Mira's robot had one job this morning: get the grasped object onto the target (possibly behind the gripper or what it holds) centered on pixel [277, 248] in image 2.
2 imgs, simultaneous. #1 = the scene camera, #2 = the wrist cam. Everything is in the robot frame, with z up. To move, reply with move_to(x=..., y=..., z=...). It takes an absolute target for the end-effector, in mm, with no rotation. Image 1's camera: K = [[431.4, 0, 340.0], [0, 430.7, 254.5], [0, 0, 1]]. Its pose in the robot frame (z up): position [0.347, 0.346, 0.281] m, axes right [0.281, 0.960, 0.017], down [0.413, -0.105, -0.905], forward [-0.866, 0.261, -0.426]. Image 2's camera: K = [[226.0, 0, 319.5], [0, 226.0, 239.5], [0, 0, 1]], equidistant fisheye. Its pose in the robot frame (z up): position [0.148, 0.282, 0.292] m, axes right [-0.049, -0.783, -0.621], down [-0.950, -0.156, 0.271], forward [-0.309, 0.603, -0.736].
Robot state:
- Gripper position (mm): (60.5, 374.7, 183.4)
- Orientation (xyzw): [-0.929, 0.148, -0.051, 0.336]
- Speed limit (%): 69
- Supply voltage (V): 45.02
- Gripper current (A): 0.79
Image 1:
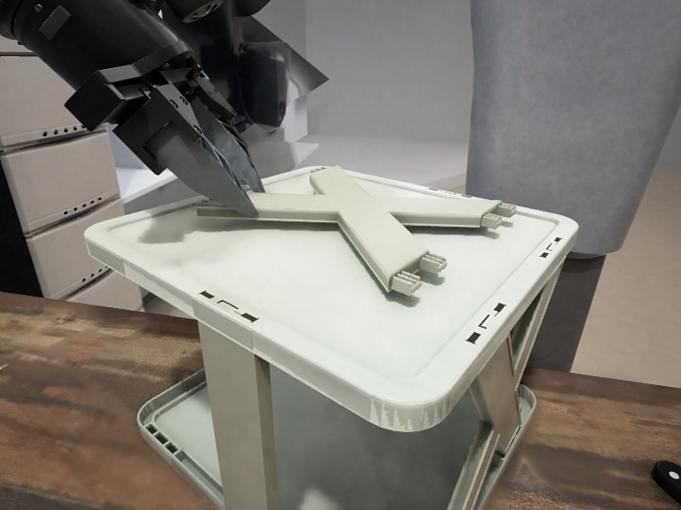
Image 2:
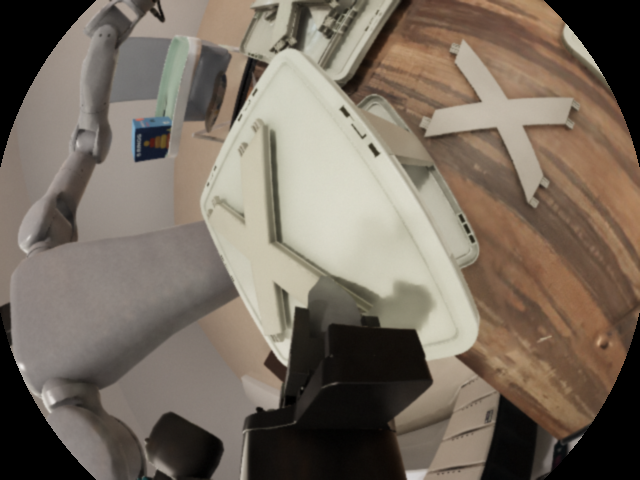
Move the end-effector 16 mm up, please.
move_to(x=60.5, y=374.7, z=199.4)
